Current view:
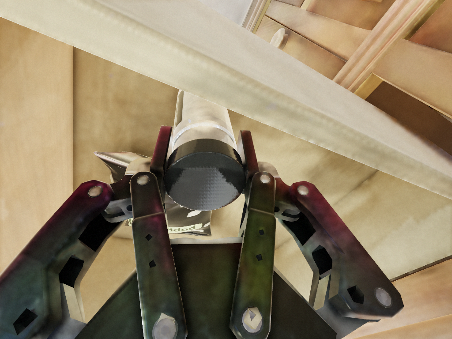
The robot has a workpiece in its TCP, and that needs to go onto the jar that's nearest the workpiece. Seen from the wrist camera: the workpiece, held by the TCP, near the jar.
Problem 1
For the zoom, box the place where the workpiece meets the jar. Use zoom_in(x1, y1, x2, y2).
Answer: zoom_in(140, 100, 260, 220)
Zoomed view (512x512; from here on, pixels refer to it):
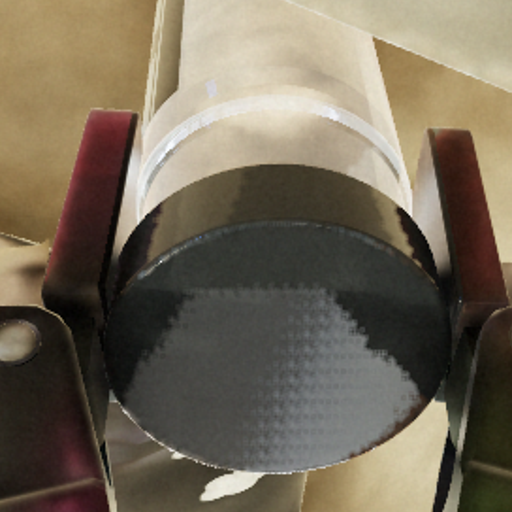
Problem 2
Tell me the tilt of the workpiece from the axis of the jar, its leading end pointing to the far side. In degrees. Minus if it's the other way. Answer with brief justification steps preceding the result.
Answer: If it were straight, the workpiece would be seen about 44° from end-on
It's seen about 40° from end-on
Its rear end leans 44 - 40 = 4° to the near side, so its leading end points to the far side
Final answer: 4
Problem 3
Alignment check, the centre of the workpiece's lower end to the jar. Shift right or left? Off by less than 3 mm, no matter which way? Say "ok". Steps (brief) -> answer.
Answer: Leading end at [278, 301], jar at [279, 276]
Gap along the axis ≈ 5.2 mm
Pushed straight on, it lands at [277, 276]
Its miss has a component of 2.1 px left
Scale that way ≈ 7.04 px/mm
Offset = 2.1 / 7.04 = 0.3 mm
Final answer: ok
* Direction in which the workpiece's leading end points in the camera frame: [-0.11, -0.64, 0.76]
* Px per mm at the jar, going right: 7.0
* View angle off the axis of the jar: 42°
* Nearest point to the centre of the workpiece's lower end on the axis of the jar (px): [280, 301]
